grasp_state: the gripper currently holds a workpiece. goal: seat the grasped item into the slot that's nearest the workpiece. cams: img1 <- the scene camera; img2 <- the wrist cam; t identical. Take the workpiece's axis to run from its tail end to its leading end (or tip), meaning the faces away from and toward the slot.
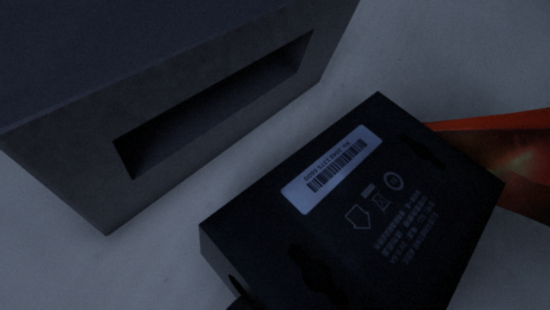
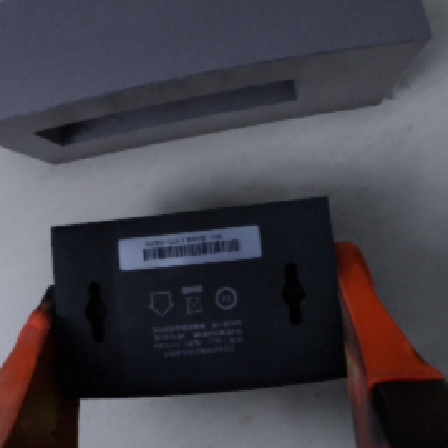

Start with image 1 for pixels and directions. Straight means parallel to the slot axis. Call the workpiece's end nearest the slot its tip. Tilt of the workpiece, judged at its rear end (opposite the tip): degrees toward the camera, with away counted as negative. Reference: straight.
6°

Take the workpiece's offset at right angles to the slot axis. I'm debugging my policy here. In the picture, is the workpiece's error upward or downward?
Downward

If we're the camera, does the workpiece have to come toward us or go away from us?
toward us
